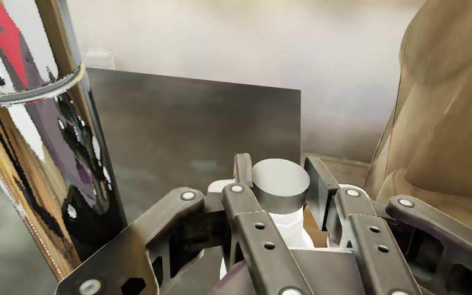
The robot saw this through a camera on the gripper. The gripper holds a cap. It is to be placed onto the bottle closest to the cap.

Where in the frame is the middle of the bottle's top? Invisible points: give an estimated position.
[280, 207]
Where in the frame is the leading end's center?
[276, 193]
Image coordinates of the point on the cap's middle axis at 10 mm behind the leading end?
[279, 178]
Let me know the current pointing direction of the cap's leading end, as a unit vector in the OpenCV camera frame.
[-0.06, 0.83, 0.56]
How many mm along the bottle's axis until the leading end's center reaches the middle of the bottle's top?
2.4 mm
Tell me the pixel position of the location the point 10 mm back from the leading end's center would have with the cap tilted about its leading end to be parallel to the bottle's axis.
[279, 179]
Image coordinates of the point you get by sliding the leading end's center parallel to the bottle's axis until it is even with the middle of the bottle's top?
[276, 196]
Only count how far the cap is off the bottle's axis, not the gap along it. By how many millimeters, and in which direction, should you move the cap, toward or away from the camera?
7.1 mm toward the camera
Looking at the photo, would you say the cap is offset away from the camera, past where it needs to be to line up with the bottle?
Yes
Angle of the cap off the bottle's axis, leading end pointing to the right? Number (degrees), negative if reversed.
-0.6
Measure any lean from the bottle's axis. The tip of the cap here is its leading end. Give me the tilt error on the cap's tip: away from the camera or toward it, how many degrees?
Toward the camera, 4.4°
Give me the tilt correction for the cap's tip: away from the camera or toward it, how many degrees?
Away from the camera, 4.4°
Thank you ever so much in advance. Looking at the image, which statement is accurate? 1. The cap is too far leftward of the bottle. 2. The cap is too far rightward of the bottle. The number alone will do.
1
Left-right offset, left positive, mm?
2.8 mm
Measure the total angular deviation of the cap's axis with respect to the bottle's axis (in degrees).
4.4°
